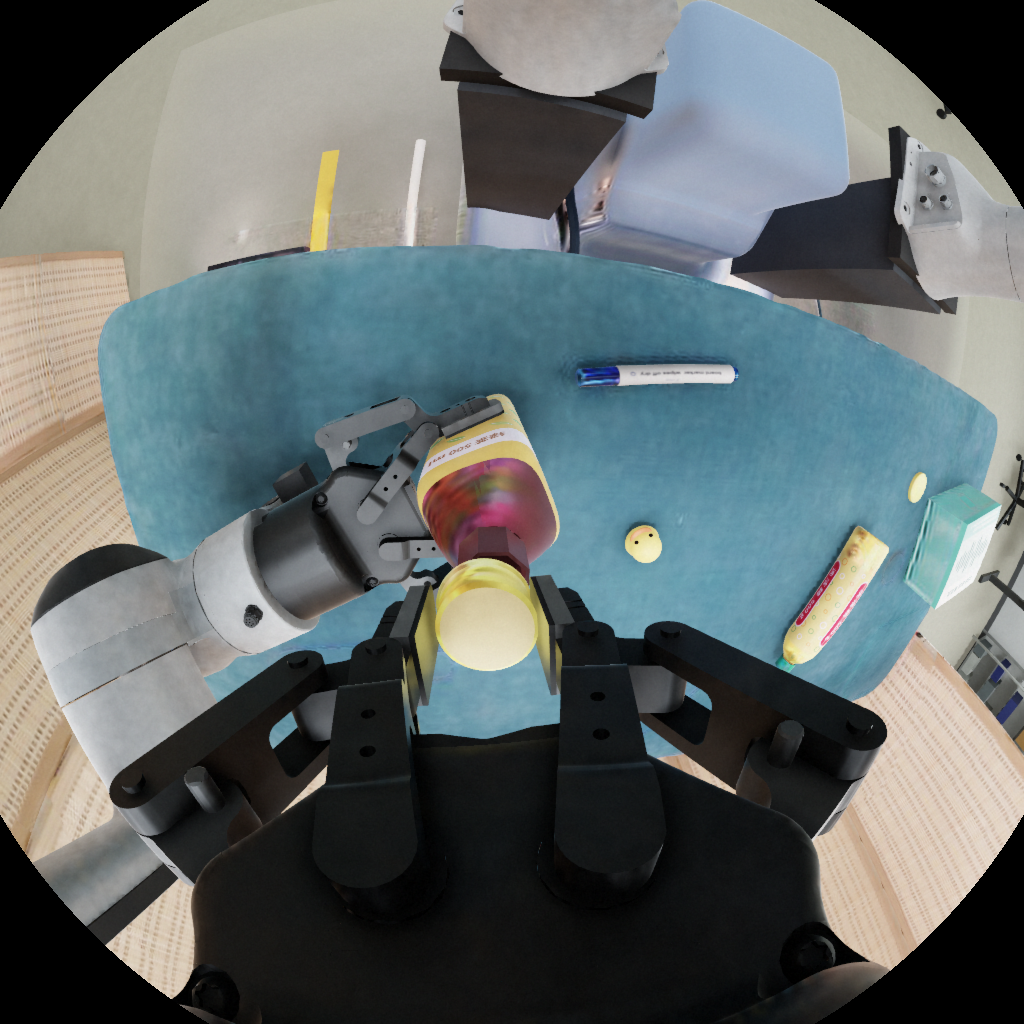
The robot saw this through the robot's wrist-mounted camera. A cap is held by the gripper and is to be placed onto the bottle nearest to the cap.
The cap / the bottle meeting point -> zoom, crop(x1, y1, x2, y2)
crop(400, 470, 600, 670)
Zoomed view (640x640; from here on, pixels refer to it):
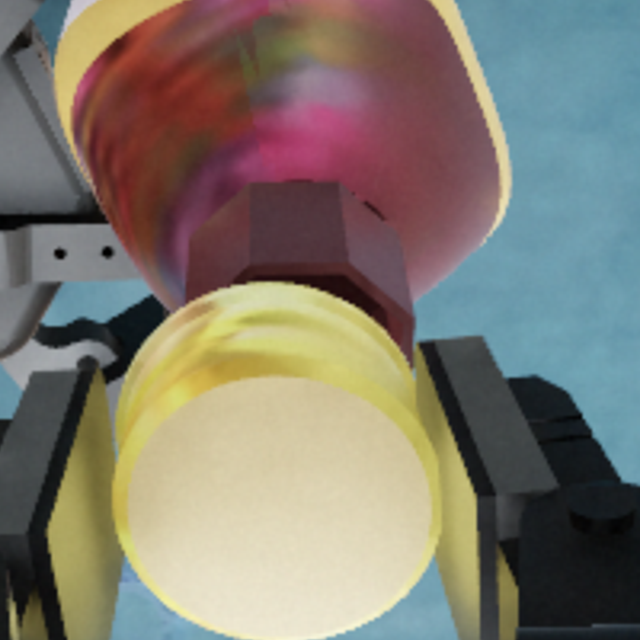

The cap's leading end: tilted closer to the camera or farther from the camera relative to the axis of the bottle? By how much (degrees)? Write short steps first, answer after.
If it were straight, the cap would be seen about 39° from end-on
It's seen about 22° from end-on
Its back end leans 39 - 22 = 17° closer to the camera, so its leading end points farther from the camera
Answer: 17° farther

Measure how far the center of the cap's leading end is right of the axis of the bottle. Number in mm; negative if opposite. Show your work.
Leading end at (269, 424), bottle at (299, 360)
Gap along the axis ≈ 7.5 mm
Pushed straight on, it lands at (267, 383)
Its miss has a component of 32.5 px left
Scale that way ≈ 8.81 px/mm
Offset = 32.5 / 8.81 = 3.7 mm
Answer: -3.7

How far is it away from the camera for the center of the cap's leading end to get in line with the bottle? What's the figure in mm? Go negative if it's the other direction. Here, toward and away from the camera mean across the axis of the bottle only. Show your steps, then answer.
Leading end at (269, 424), bottle at (299, 360)
Gap along the axis ≈ 7.5 mm
Pushed straight on, it lands at (267, 383)
Its miss has a component of 21.1 px farther from the camera
Scale that way ≈ 7.05 px/mm
Offset = 21.1 / 7.05 = 3.0 mm
Answer: -3.0

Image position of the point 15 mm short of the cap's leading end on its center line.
(272, 480)

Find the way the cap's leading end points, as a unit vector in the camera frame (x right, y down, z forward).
[-0.08, -0.16, 0.98]
